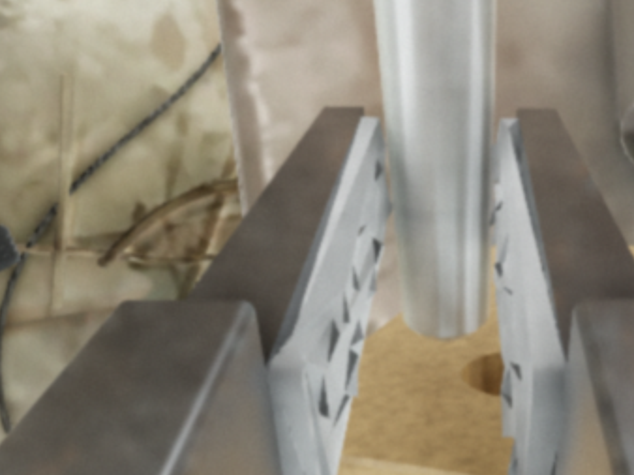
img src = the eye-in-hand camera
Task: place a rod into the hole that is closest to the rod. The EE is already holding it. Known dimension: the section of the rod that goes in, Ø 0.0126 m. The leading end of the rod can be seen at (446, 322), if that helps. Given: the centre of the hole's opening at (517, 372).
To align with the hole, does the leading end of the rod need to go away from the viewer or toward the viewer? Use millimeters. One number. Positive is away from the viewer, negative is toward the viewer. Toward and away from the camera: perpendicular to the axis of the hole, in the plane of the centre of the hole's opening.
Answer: 5.3
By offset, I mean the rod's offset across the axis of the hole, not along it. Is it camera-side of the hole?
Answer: Yes.
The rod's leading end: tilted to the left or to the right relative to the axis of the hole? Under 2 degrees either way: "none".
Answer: none
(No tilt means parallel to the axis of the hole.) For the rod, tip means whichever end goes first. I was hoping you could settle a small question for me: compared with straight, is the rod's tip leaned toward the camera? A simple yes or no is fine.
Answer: No
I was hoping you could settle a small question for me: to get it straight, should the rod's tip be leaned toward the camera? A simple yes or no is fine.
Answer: Yes
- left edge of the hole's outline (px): (461, 373)
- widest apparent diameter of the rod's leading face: 87 px
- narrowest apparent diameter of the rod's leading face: 49 px
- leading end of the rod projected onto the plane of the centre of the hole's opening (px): (448, 390)
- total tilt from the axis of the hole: 14.3 degrees
